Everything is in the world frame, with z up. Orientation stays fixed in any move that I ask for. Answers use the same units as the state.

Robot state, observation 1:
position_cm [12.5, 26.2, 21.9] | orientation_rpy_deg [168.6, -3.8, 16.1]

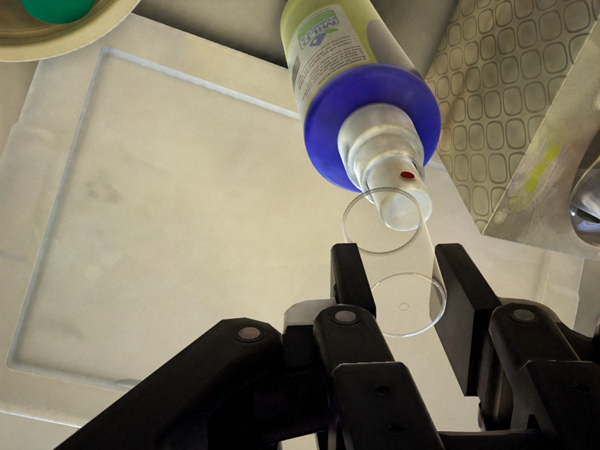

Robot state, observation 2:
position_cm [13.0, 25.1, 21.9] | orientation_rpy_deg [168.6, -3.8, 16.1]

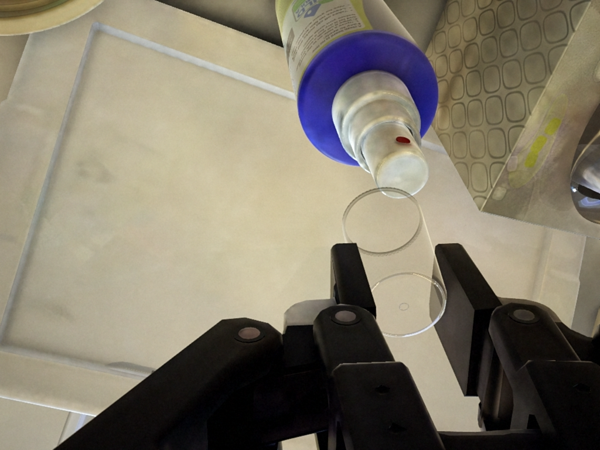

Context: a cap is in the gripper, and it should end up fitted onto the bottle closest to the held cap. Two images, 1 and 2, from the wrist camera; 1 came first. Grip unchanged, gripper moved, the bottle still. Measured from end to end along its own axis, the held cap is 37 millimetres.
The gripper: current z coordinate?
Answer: 21.9 cm
